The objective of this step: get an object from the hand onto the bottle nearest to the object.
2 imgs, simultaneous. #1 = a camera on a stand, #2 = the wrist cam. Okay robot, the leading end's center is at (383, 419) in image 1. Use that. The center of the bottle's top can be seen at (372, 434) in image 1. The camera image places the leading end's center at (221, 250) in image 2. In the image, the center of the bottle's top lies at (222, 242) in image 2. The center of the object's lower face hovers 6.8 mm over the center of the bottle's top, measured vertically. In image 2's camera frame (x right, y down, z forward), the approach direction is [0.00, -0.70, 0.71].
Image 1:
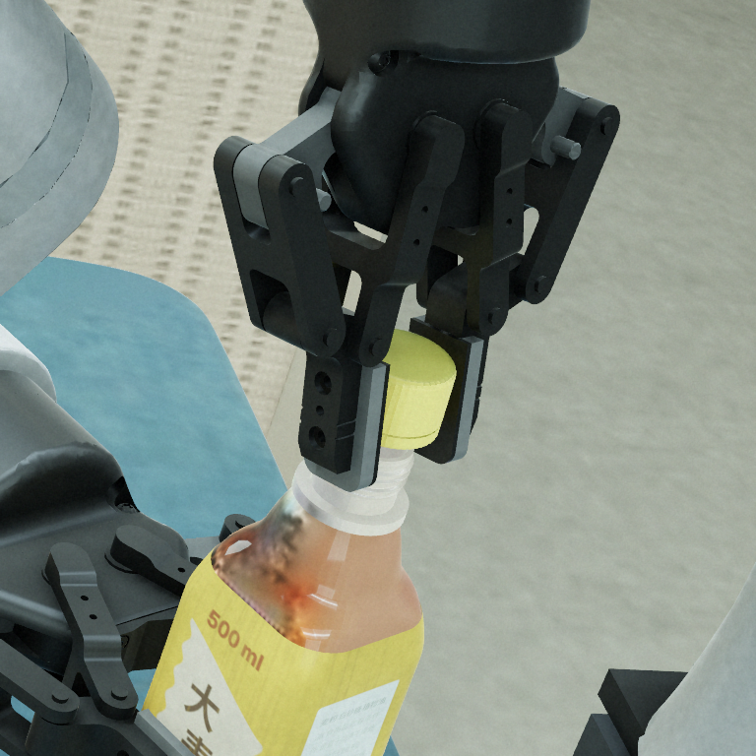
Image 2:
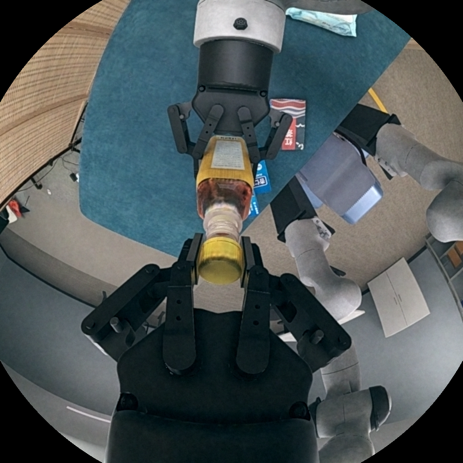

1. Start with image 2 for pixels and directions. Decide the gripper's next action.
Swing the object's rear end 2 degrees to the far side, pivoting on its leading end. Move the object 2.0 mm to the near side. Then guide it straight on.
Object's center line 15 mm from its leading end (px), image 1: (398, 374)
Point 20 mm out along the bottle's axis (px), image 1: (393, 376)
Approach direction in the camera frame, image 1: [-0.30, 0.82, 0.50]
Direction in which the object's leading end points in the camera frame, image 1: [-0.26, 0.83, 0.49]
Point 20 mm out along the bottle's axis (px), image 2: (221, 263)
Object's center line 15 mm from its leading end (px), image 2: (220, 266)
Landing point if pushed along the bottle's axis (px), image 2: (221, 244)
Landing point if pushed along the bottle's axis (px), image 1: (376, 439)
